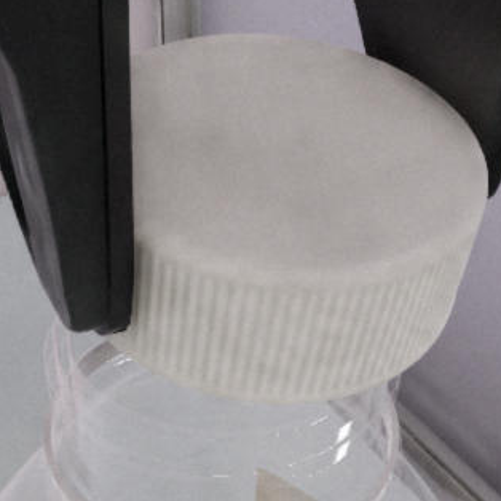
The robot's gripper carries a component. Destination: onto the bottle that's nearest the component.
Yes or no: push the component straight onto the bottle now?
No. Swing the component's upper end 4.7° left and 9.2° to the far side, pivoting on its bottom. Shift the component 4.0 mm left and 4.6 mm to the near side. Then guide it straight on.
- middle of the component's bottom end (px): (263, 248)
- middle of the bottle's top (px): (224, 316)
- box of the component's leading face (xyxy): [65, 137, 453, 405]
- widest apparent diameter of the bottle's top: 343 px
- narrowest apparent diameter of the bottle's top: 210 px
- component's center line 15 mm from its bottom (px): (280, 134)
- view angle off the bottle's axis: 52.7°
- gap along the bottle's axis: 6.0 mm
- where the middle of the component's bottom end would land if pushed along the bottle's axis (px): (261, 293)
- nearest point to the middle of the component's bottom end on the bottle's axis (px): (225, 271)
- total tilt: 10.3°
